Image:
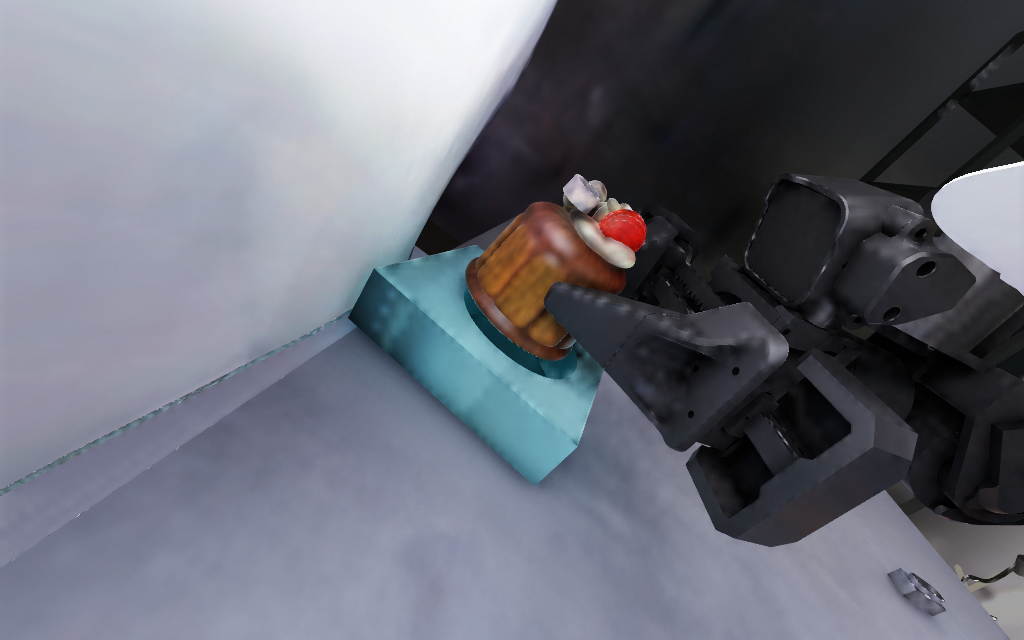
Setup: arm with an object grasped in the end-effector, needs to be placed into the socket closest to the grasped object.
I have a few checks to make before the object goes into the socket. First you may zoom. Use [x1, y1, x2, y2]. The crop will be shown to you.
[400, 140, 700, 440]
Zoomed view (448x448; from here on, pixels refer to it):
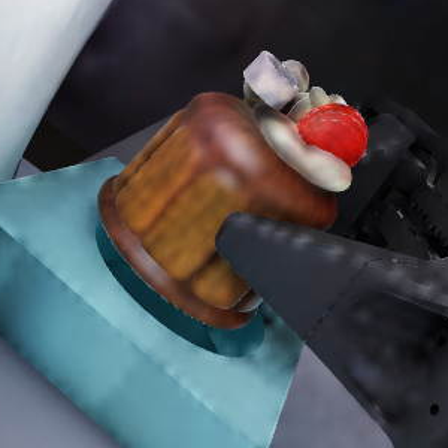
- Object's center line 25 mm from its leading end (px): (227, 196)
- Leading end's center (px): (176, 252)
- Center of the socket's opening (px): (183, 277)
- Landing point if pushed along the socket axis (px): (168, 262)
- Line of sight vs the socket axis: 65 degrees
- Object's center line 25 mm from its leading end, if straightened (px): (222, 192)
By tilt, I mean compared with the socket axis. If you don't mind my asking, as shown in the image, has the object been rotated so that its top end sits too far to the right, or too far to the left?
Its top end sits 4° too far to the right.
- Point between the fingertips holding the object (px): (209, 184)
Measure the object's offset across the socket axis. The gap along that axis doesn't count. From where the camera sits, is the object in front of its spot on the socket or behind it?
behind
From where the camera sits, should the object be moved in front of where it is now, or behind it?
in front
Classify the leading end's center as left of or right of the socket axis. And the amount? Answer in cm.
Left, 0.7 cm
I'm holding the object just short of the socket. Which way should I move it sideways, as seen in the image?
Right.
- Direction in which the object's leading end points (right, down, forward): [-0.61, 0.66, 0.44]
